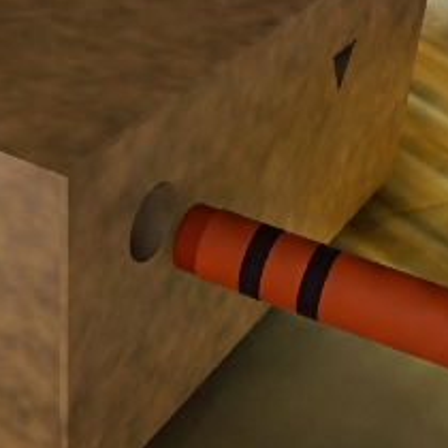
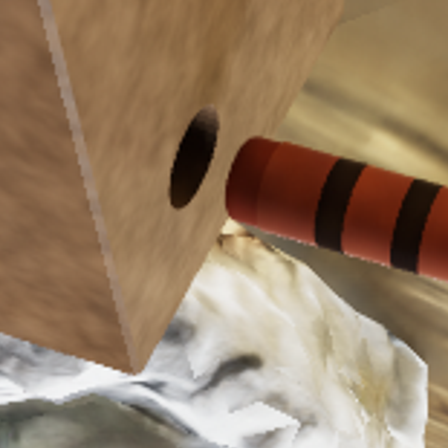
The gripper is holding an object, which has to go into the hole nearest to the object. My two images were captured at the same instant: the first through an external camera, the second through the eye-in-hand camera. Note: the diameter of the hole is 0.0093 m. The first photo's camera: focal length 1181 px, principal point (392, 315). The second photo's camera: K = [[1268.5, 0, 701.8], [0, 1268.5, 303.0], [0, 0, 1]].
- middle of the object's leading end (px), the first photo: (185, 234)
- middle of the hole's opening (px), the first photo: (153, 222)
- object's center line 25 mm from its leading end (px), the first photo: (405, 312)
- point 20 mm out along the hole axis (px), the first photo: (320, 288)
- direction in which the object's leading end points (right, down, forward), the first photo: [-0.93, -0.33, 0.14]
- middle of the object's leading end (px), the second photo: (241, 177)
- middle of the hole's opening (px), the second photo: (194, 157)
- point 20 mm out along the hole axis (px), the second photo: (422, 234)
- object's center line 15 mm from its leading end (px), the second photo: (412, 224)
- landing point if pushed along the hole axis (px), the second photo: (193, 161)
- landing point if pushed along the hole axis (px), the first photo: (152, 221)

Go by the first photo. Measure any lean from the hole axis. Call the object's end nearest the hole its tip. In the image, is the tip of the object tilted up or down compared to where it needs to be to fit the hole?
down

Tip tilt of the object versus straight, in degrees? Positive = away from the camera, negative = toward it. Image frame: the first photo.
-4°

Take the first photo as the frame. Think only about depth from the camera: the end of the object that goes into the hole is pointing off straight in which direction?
Toward the camera
